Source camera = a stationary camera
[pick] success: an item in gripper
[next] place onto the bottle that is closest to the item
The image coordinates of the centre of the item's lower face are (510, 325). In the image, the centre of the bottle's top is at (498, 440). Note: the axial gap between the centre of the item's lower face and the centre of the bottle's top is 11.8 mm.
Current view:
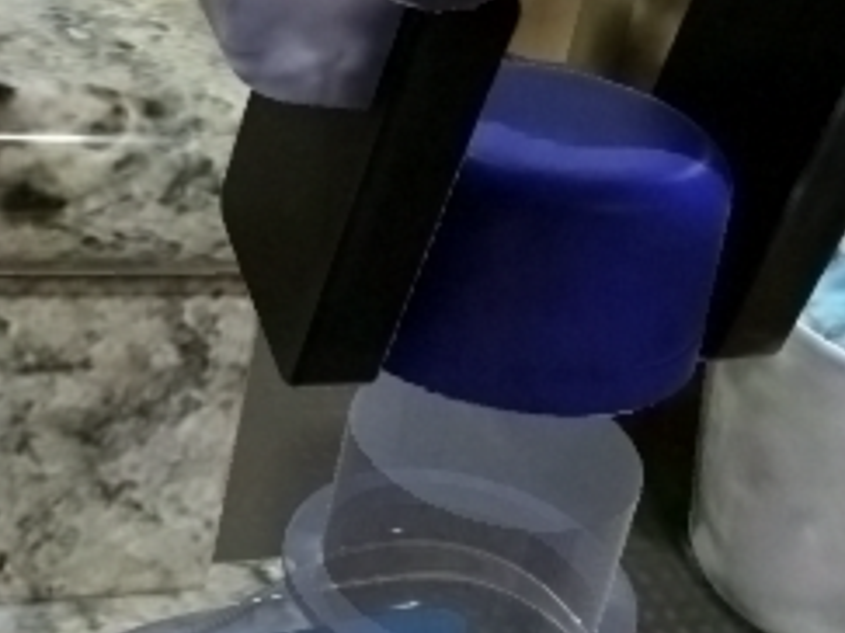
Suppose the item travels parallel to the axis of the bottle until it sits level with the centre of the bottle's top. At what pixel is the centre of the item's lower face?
(479, 444)

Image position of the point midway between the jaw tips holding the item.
(503, 290)

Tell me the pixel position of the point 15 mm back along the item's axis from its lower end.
(543, 157)

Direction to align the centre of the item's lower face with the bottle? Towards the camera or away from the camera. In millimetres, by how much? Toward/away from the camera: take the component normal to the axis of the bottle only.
Away, 1 mm

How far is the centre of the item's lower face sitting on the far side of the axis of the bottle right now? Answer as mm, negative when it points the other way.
-1

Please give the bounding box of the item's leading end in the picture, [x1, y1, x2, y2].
[322, 242, 694, 422]

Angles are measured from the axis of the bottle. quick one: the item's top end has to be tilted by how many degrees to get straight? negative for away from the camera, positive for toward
+2°

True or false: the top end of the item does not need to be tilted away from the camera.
True

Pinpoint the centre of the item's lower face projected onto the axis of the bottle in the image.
(530, 322)

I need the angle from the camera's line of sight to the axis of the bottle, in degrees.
58 degrees

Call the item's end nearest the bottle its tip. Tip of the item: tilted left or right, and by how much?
Right by 3°

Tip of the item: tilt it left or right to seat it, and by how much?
Left by 3°

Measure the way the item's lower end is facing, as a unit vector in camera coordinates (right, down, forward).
[-0.17, 0.88, 0.43]
